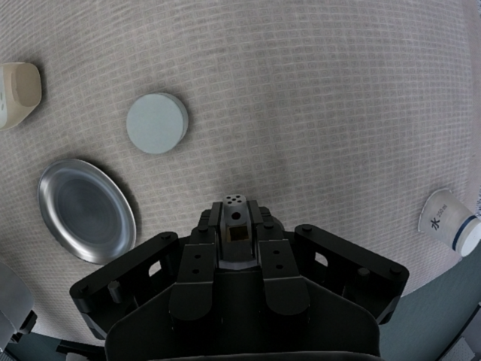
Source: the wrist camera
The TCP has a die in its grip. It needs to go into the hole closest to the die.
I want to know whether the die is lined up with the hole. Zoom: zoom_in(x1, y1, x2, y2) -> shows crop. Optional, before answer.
zoom_in(190, 160, 290, 260)
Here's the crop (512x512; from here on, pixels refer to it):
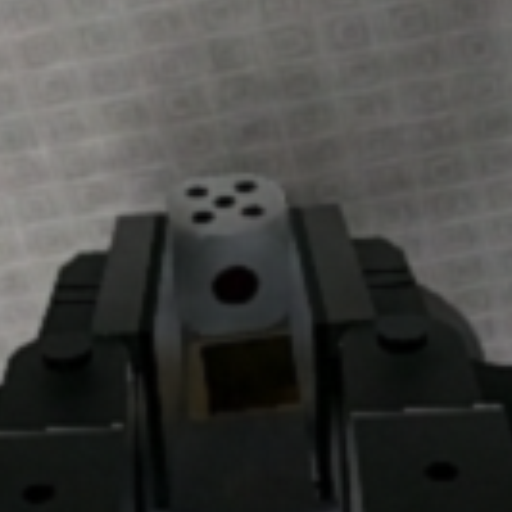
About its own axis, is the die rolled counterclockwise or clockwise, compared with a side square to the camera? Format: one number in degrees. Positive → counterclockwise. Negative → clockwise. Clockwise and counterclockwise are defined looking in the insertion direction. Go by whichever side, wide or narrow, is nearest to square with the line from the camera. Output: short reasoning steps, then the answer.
Across its leading end, its midline runs from [173, 309] to [289, 295]
Square to the camera, that would run from [172, 306] to [289, 298]
So it's rolled about 5° counterclockwise
=> 5
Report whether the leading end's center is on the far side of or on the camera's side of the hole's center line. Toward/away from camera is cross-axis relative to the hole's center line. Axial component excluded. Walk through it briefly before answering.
Leading end at [231, 302], hole at [261, 371]
Gap along the axis ≈ 14.7 mm
Pushed straight in, it lands at [245, 387]
Its miss has a component of 12.8 px towards the camera
Scale that way ≈ 3.89 px/mm
Offset = 12.8 / 3.89 = 3.3 mm
=> Camera's side
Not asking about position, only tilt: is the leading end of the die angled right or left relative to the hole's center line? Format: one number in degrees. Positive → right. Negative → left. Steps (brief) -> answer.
Leading end at [231, 302]
10 mm back along its center line: [227, 242]
If it were straight, that would be at [221, 240]
The difference has a component of 5.9 px right
At about 7.38 px/mm, that's 5.9 / 7.38 = 0.8 mm
Its rear end leans asin(0.8 / 10) = 5° that way, so its leading end points left
=> -5
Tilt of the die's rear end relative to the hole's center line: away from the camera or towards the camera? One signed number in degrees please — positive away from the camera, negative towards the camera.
-4
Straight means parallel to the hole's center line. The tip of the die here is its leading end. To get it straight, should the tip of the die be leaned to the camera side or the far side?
Lean it 4° to the camera side.
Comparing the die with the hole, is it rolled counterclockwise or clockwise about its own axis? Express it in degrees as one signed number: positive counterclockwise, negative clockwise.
6
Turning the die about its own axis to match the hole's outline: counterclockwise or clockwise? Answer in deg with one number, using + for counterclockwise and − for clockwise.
-6
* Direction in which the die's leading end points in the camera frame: [0.04, 0.90, 0.43]
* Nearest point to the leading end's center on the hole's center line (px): [248, 288]
